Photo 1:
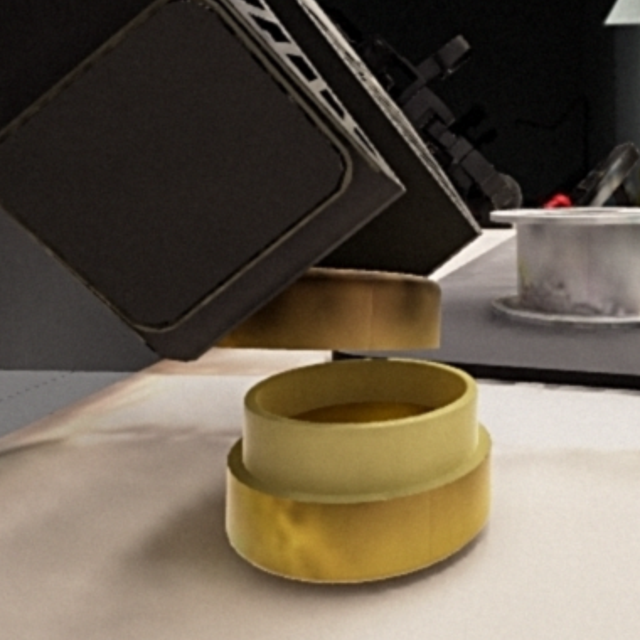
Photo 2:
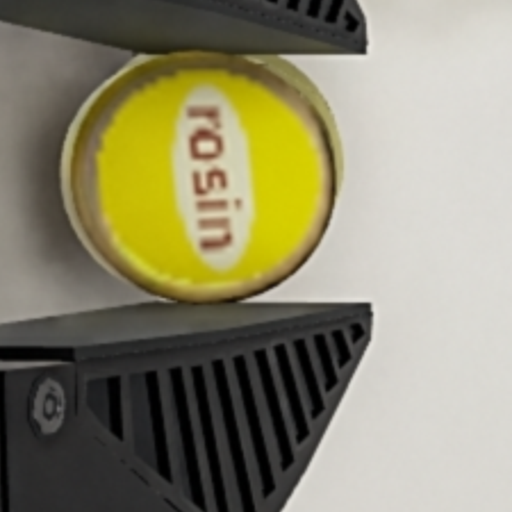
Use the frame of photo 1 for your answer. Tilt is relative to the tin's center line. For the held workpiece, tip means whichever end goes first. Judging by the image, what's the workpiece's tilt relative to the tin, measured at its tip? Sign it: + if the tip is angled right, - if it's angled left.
-4°
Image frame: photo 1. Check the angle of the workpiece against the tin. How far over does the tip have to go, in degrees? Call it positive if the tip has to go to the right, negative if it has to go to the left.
+4°
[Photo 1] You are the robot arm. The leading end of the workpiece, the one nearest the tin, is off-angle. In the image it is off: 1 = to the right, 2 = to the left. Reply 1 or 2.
2
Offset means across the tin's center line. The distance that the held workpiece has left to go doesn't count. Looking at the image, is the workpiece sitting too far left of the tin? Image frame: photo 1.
Yes
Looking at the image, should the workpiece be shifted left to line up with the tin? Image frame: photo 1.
No
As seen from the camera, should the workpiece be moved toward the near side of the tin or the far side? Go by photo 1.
near
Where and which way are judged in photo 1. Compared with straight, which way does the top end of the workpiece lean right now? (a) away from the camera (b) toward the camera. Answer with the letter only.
a
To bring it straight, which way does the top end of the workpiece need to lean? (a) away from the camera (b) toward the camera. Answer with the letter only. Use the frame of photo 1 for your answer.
b
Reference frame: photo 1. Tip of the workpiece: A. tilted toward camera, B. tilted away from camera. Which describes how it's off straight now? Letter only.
A
